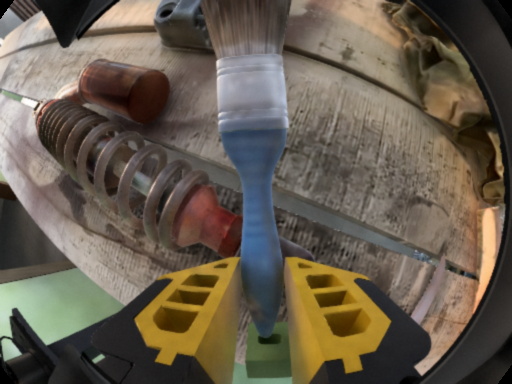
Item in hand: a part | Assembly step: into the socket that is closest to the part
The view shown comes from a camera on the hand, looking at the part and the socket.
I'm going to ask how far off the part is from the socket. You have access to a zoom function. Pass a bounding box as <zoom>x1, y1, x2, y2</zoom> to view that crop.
<zoom>210, 280, 310, 380</zoom>
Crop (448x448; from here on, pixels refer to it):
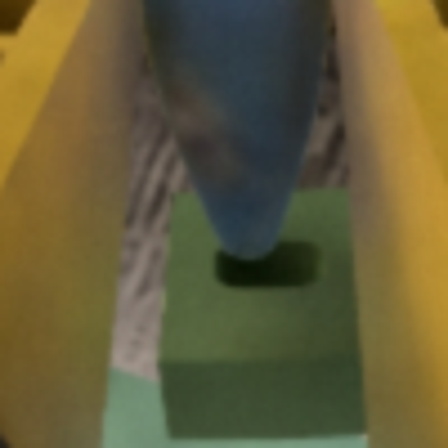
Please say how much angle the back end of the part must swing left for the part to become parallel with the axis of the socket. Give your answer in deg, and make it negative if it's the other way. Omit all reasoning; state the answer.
-1
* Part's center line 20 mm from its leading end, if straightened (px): [246, 142]
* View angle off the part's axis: 44°
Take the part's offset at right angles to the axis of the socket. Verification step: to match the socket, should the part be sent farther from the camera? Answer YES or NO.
YES
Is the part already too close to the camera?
Yes
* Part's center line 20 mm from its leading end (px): [242, 134]
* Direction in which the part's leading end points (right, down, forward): [0.06, 0.99, 0.13]
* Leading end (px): [249, 253]
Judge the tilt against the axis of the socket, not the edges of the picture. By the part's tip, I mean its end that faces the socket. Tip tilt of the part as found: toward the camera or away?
As found, the tip is tilted 4° toward the camera.
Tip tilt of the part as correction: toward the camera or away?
As correction, the tip should be tilted 4° away from the camera.
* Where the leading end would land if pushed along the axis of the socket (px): [249, 276]
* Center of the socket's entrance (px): [269, 264]
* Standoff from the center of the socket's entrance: 5 mm
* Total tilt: 4°
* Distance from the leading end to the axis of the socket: 3 mm
